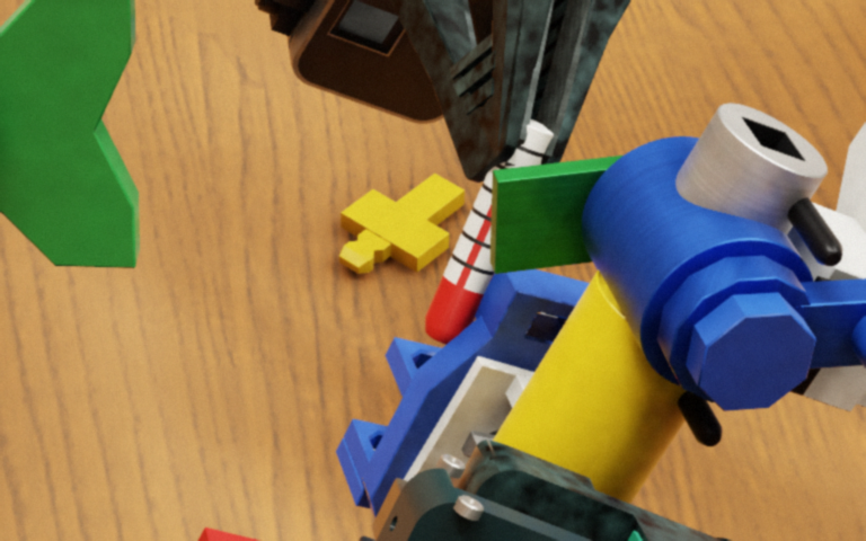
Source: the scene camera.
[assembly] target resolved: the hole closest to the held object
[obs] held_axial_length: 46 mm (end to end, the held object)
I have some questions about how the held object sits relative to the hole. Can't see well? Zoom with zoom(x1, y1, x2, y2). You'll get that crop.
zoom(240, 180, 520, 460)
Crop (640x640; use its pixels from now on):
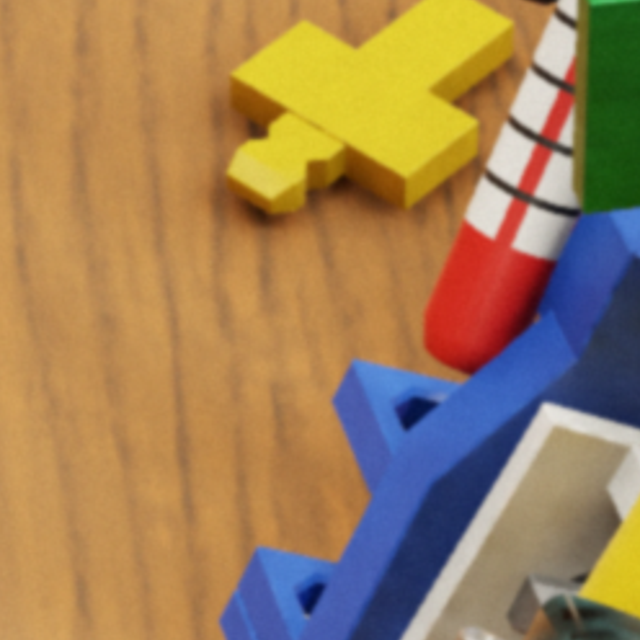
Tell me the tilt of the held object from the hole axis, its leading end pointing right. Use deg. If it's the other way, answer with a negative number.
4.9
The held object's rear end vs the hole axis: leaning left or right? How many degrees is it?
4.9° left
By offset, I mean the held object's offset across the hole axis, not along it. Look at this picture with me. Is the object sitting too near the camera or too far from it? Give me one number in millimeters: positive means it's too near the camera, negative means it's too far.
+7.9 mm
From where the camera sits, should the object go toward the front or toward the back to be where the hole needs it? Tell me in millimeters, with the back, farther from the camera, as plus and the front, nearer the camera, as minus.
+7.9 mm
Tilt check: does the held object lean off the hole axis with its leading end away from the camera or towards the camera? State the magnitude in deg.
12.5° towards
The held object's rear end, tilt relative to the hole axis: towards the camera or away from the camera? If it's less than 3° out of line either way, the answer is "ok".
away
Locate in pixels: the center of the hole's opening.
(450, 427)
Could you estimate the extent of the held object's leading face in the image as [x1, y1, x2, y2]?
[416, 341, 500, 383]
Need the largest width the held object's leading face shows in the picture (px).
91
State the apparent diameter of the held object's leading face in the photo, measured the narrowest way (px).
22
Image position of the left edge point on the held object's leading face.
(416, 344)
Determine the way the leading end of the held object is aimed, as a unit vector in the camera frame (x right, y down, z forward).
[-0.39, 0.90, 0.21]
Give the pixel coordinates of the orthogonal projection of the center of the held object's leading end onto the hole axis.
(499, 338)
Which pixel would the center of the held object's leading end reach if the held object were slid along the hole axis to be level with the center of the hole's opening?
(409, 452)
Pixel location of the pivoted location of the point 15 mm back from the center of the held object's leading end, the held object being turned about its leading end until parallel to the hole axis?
(535, 221)
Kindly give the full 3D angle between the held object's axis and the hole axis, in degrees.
13.5
